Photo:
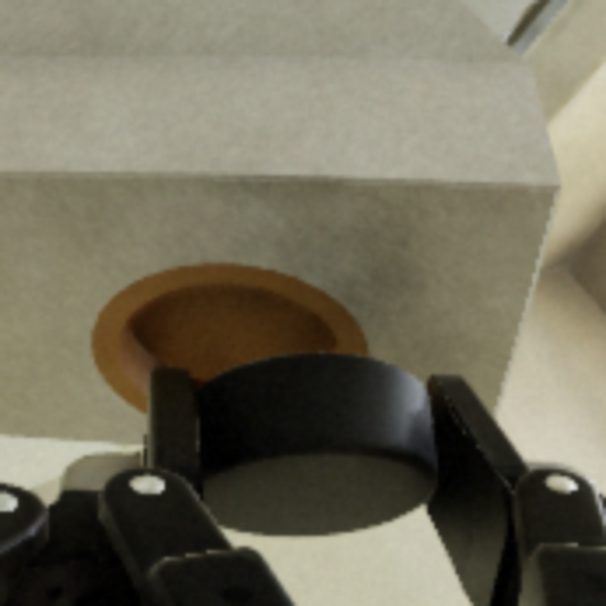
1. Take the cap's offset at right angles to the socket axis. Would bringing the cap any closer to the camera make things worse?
Yes
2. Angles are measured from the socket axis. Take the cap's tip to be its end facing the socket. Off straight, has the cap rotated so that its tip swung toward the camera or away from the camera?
Toward the camera
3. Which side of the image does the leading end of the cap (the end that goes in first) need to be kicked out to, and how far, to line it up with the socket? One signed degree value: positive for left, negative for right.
-5.5°
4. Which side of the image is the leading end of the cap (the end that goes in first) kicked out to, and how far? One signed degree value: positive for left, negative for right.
5.5°
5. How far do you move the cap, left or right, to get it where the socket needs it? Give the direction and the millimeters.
14.7 mm left
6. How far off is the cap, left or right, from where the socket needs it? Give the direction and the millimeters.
14.7 mm right
